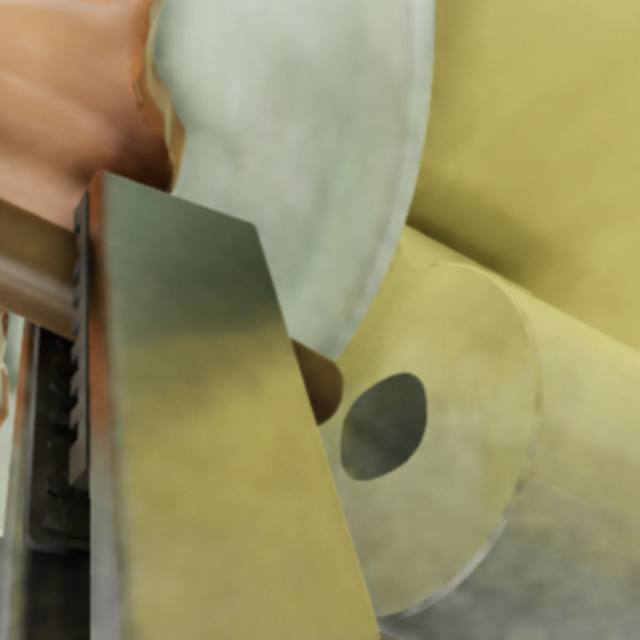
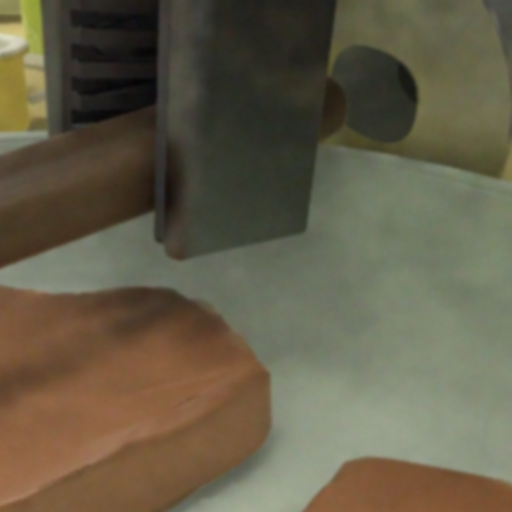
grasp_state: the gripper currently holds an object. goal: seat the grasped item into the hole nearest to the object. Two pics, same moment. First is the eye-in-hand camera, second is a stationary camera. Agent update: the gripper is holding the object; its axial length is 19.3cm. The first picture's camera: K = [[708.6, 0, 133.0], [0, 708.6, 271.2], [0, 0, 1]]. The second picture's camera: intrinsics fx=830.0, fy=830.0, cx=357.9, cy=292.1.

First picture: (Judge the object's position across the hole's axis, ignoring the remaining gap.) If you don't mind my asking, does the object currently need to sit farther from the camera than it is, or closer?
farther
